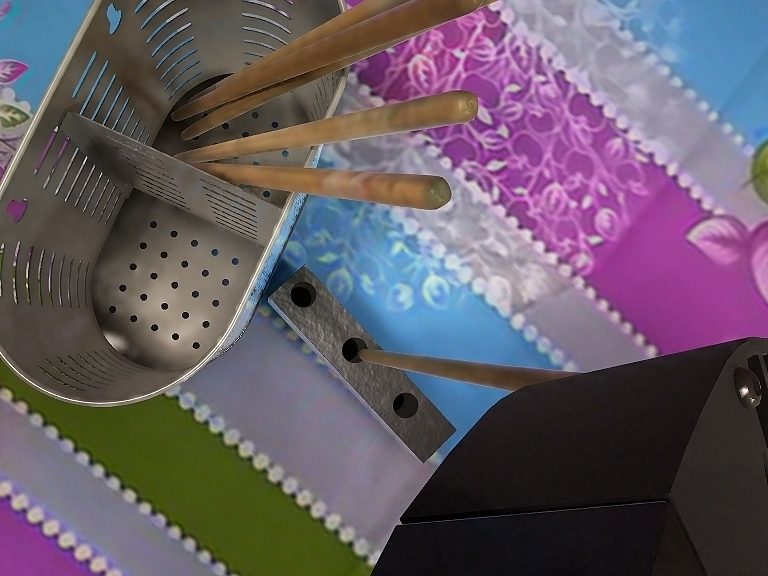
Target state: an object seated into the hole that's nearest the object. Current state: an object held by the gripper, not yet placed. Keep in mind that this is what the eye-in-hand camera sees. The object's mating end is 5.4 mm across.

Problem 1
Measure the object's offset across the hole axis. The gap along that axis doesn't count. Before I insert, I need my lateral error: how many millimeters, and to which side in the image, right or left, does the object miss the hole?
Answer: 3 mm, right

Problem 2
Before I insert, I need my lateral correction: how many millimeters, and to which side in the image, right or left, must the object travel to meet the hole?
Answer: 3 mm, left

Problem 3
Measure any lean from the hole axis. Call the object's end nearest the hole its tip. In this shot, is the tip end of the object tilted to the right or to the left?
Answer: It's tilted to the left.

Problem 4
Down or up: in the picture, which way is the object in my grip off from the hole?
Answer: down

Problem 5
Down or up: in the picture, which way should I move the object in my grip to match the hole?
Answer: up

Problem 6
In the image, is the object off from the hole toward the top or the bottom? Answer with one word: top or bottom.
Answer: bottom
